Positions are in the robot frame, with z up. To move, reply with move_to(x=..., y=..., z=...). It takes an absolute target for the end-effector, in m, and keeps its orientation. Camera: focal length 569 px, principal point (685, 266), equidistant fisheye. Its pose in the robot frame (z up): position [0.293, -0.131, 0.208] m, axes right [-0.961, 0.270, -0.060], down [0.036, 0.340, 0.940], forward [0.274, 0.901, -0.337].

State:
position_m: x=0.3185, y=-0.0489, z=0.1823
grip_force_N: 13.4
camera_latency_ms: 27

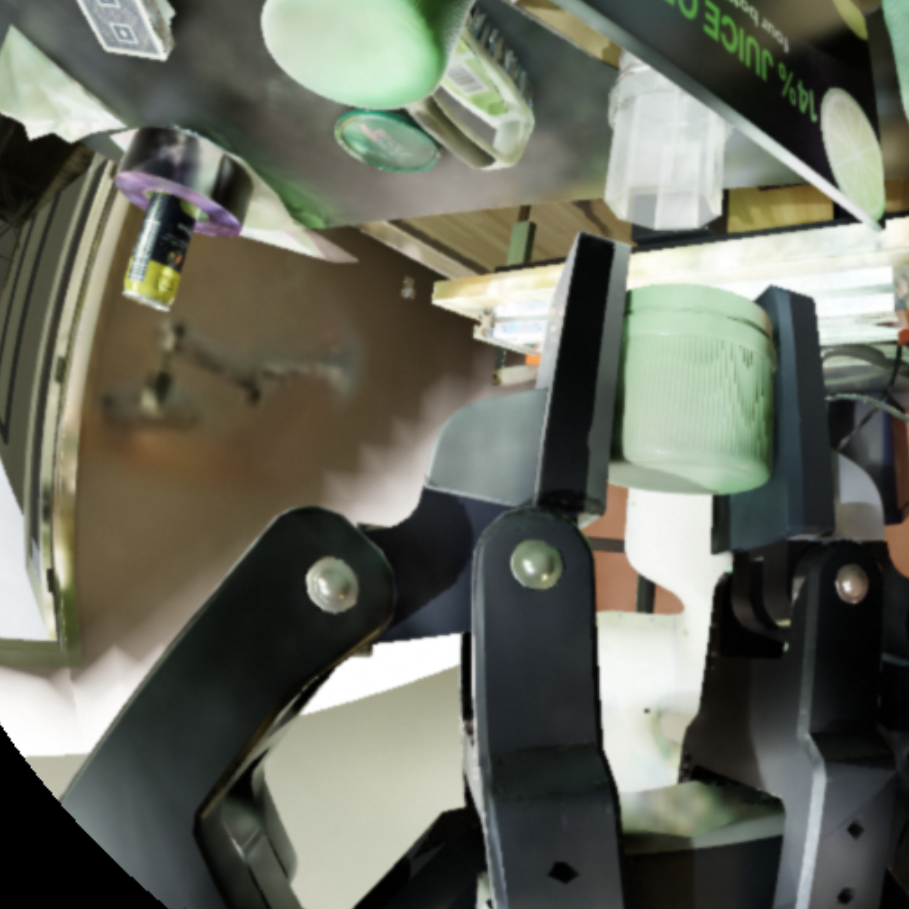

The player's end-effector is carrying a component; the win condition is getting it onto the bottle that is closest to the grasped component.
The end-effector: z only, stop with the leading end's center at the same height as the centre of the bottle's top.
move_to(x=0.3185, y=-0.0489, z=0.1591)
